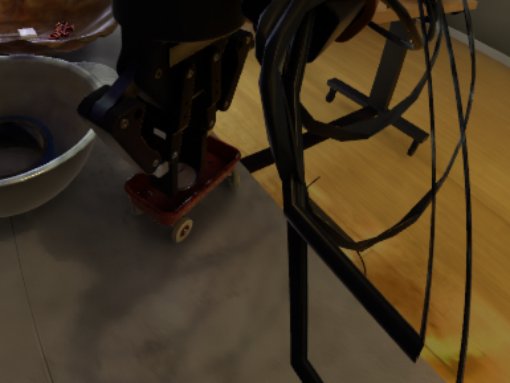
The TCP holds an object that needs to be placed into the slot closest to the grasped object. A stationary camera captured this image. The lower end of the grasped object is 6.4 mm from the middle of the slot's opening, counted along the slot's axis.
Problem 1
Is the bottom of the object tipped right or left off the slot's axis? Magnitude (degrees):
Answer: Right, 4°
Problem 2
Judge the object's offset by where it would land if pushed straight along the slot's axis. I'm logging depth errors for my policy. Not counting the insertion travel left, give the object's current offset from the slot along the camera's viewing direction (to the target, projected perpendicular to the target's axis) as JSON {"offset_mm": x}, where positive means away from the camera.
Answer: {"offset_mm": -17.2}
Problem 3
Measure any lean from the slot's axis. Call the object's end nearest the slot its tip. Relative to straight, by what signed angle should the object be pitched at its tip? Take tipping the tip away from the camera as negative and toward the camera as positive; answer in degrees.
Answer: +4°
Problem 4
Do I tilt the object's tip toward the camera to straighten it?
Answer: Yes.
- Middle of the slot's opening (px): (186, 168)
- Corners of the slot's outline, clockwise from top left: (123, 185), (200, 131), (241, 152), (168, 215)
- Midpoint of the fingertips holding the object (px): (178, 176)
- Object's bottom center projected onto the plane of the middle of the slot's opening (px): (177, 182)
